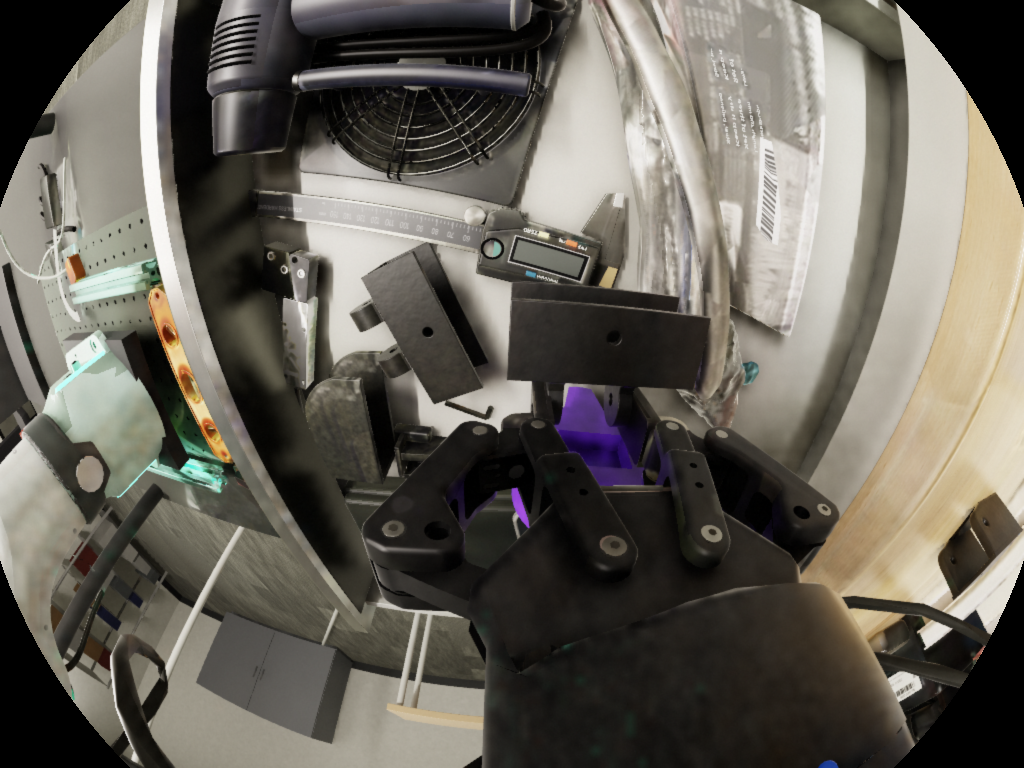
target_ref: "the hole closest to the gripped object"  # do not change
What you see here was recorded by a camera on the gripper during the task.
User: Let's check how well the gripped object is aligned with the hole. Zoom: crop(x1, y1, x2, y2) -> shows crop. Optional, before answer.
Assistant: crop(430, 280, 690, 540)
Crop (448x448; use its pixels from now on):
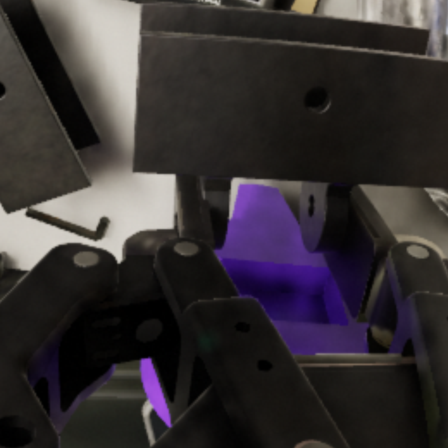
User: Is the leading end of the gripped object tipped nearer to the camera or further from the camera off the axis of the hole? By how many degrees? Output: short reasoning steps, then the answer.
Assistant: If it were straight, the gripped object would be seen about 55° from end-on
It's seen about 58° from end-on
Its tail end leans 58 - 55 = 3° further from the camera, so its leading end points nearer to the camera
Final answer: 3 deg nearer
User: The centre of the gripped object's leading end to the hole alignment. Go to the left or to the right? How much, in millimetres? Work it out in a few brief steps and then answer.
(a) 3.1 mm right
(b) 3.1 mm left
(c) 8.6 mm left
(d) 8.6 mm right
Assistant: Leading end at [261, 244], hole at [279, 290]
Gap along the axis ≈ 20.5 mm
Pushed straight in, it lands at [245, 301]
Its miss has a component of 29.8 px to the left
Scale that way ≈ 3.47 px/mm
Offset = 29.8 / 3.47 = 8.6 mm
Final answer: d
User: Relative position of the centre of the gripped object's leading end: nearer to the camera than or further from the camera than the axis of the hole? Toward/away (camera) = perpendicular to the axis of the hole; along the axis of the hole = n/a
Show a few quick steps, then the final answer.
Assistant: Leading end at [261, 244], hole at [279, 290]
Gap along the axis ≈ 20.5 mm
Pushed straight in, it lands at [245, 301]
Its miss has a component of 19.9 px nearer to the camera
Scale that way ≈ 2.22 px/mm
Offset = 19.9 / 2.22 = 9.0 mm
Final answer: nearer
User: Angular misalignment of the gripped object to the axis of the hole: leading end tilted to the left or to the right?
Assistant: right
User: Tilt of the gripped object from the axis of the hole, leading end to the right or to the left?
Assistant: right
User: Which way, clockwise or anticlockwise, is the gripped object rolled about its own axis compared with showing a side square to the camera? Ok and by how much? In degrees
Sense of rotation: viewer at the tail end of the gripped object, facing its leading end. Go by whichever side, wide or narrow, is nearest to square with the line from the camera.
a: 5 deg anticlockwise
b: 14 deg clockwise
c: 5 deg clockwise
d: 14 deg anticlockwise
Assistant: d
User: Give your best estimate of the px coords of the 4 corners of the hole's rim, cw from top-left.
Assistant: [214, 257], [332, 268], [349, 325], [218, 315]
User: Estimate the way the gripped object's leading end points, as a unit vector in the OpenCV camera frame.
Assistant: [-0.06, 0.89, 0.45]
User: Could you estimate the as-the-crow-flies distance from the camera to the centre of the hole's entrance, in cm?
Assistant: 18.9 cm
